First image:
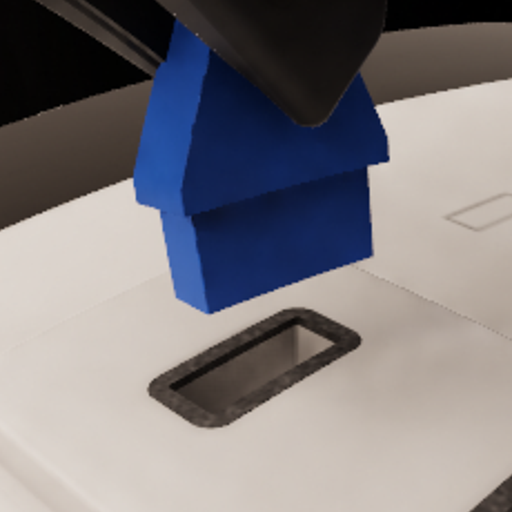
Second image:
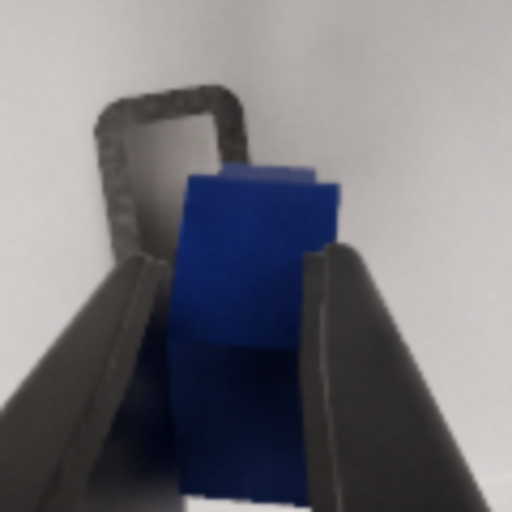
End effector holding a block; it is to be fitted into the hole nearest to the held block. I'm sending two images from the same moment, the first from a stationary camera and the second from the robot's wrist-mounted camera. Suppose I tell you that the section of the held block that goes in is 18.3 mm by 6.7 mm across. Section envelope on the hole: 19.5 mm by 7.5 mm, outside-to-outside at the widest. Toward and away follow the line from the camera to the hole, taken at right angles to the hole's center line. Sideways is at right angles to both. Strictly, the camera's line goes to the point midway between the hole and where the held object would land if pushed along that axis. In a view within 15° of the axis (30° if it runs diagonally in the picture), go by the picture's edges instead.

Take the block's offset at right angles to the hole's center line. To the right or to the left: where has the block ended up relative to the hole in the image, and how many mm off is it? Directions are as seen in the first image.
To the right, 1.9 mm

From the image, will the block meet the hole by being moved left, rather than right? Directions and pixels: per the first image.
Yes

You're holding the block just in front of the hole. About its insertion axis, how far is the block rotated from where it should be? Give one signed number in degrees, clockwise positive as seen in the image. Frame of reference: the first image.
+11°

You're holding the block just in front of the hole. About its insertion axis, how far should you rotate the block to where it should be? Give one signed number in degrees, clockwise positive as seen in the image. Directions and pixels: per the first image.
-11°

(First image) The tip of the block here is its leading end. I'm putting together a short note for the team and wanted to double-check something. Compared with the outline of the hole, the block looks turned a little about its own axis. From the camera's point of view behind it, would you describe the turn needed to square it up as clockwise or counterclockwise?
Counterclockwise

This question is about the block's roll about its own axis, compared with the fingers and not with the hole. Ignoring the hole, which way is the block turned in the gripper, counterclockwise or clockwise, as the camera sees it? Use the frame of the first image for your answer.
It's turned clockwise in the gripper.

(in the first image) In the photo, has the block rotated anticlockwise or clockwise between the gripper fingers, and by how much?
It has rotated 7° clockwise between the fingers.

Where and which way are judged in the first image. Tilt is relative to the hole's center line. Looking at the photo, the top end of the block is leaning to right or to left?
left

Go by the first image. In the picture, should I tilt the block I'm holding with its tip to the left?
Yes

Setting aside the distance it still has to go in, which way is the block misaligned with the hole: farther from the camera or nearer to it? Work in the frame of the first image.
Nearer

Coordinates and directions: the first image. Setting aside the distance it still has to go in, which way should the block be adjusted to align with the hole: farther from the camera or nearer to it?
Farther

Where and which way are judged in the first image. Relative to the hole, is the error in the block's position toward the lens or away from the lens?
Toward the lens

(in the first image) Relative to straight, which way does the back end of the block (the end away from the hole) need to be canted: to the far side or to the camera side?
Camera side

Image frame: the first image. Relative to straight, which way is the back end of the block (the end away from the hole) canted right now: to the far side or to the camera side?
Far side

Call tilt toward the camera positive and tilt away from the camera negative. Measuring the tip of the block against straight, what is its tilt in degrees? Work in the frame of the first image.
+8°
